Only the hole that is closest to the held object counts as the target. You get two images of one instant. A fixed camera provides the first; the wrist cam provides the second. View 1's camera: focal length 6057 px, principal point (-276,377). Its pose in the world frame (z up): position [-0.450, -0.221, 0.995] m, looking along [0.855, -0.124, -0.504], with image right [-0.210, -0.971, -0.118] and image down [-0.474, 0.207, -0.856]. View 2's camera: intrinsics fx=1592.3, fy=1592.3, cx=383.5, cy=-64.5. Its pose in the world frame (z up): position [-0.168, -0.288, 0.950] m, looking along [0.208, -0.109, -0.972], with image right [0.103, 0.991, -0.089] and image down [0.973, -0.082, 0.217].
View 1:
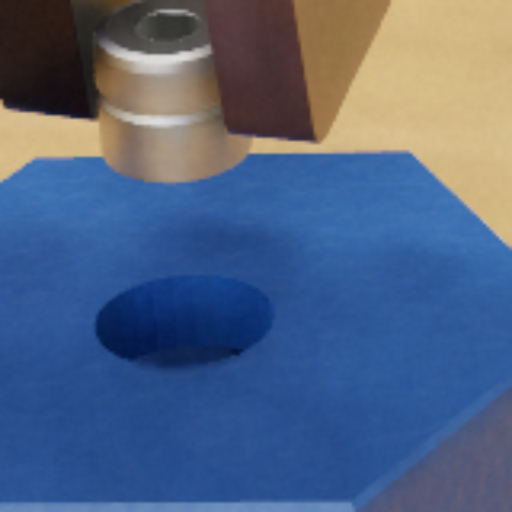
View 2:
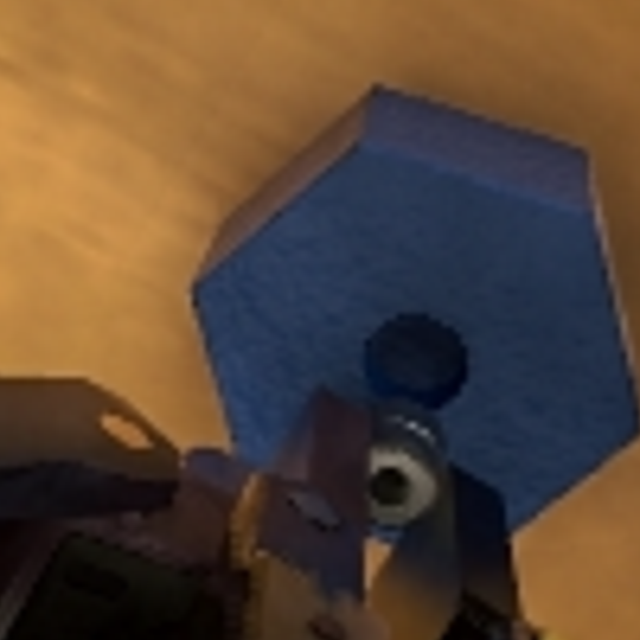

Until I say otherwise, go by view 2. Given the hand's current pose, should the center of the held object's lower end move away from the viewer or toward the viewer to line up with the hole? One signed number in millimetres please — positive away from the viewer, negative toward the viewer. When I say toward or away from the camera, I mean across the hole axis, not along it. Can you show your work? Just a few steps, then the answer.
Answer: View 2: leading end at (398,439), hole at (415,363)
View 1: leading end at (177,148), hole at (184,320)
Let g be the gap along the axis, d the offset away from view 2's camera, and s the offset to the right in view 2
s ≈ -0.6 mm
In view 2 it looks 8.8 mm out along the axis: 0.47 g + 0.88 d = 8.8
In view 1 it looks 12.5 mm out along the axis: 0.86 g + 0.5 d = 12.5
Solving: g = 12.6 mm, d = 3.2 mm
=> -3.2
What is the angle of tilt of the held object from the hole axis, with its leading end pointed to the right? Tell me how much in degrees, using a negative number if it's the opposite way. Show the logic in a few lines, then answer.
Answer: Leading end at (398,439)
10 mm back along its center line: (390,487)
If it were straight, that would be at (391,487)
The difference has a component of 1.3 px to the left
At about 9.09 px/mm, that's 1.3 / 9.09 = 0.1 mm
Its tail end leans asin(0.1 / 10) = 1° that way, so its leading end points to the right
=> 1
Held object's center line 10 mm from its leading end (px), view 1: (168,26)
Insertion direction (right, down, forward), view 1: [0.12, 0.86, 0.50]
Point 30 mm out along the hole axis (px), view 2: (395,500)
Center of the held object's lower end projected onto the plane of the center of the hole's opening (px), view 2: (406,386)
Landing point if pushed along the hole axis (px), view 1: (191,297)
